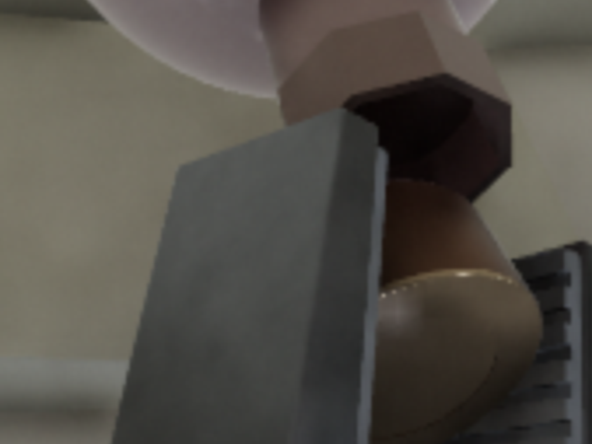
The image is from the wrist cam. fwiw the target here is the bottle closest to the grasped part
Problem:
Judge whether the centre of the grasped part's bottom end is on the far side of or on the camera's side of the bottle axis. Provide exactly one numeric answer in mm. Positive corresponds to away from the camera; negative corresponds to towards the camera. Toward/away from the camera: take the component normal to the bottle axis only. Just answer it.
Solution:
11
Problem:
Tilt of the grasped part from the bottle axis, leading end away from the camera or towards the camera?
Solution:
away
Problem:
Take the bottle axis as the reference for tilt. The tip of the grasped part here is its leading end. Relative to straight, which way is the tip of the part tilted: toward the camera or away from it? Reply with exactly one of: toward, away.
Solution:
away
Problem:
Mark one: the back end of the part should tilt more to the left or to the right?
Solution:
left
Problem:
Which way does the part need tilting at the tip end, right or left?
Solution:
Right
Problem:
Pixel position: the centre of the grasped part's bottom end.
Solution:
(359, 281)
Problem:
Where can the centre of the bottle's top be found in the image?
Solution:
(407, 161)
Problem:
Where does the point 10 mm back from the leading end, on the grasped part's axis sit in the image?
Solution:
(393, 348)
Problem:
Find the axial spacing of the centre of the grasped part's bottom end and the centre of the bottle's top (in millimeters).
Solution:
4
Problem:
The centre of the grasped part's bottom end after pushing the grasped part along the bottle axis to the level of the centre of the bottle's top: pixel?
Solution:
(351, 252)
